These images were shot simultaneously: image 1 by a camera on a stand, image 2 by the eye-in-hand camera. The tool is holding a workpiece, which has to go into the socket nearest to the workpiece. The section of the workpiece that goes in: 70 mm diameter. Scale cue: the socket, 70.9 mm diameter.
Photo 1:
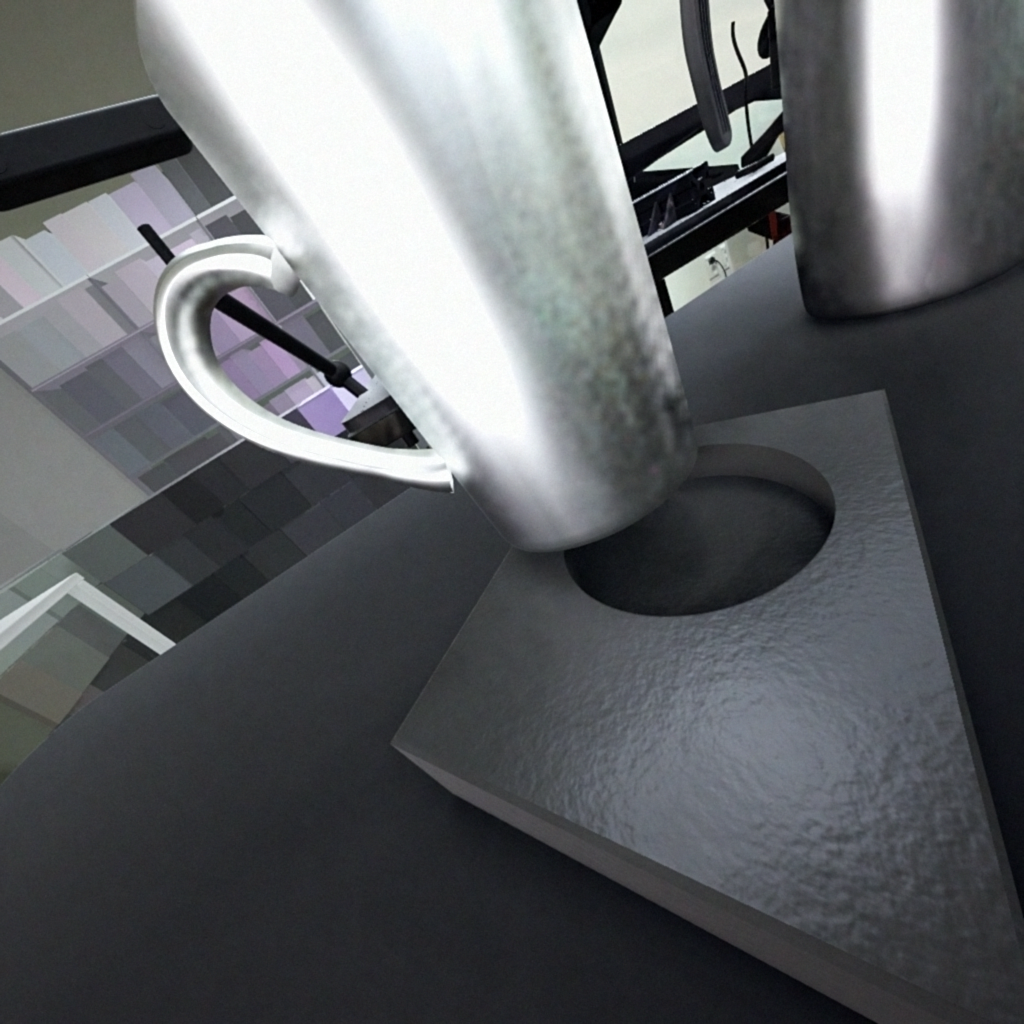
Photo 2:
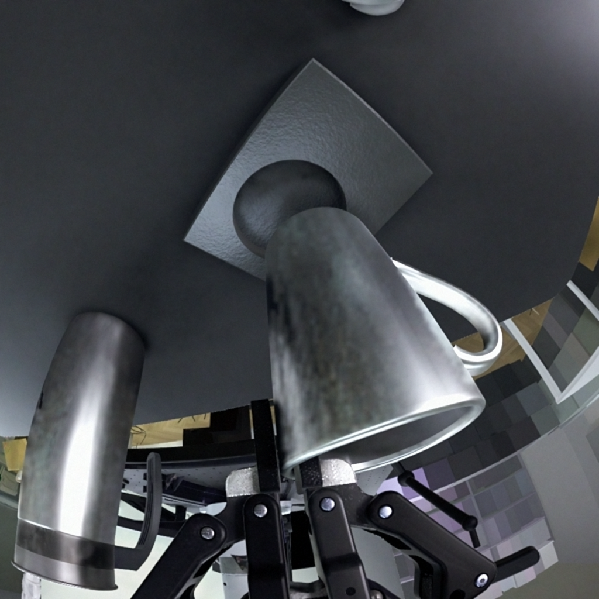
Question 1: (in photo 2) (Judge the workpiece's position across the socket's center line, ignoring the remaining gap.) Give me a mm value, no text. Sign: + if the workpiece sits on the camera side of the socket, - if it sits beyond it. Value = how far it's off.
-27.4

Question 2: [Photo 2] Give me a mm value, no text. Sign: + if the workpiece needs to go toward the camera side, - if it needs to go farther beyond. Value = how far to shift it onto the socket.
27.4

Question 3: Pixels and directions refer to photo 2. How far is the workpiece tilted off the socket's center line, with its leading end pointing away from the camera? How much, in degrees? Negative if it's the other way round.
-5

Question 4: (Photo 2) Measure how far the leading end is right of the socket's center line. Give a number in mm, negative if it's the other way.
8.1

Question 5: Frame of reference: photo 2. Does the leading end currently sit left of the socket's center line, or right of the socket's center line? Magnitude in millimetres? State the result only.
8.1 mm right

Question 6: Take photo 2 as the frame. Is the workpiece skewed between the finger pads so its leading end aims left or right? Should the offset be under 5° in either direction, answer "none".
none

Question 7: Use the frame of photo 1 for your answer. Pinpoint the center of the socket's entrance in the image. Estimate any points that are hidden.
(677,515)

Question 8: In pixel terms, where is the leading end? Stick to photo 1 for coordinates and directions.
(591,485)

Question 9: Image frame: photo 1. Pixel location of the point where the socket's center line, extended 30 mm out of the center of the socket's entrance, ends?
(646,426)

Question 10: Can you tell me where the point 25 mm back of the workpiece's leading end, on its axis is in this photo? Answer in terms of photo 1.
(558,420)

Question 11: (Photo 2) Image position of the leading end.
(318,252)

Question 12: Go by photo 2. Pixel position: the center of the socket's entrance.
(290,215)

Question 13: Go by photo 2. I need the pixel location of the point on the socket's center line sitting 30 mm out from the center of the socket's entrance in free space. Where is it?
(298,239)

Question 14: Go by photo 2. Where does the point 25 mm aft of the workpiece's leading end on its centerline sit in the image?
(327,278)

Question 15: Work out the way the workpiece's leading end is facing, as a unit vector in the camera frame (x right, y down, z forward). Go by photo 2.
[-0.18, -0.72, 0.67]

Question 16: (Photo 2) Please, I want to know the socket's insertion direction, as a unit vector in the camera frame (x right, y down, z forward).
[-0.16, -0.66, 0.74]

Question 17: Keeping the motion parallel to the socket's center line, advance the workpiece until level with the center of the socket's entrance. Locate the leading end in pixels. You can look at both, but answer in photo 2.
(315,246)

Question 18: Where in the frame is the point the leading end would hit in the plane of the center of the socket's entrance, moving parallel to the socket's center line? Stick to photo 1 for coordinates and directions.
(600,504)
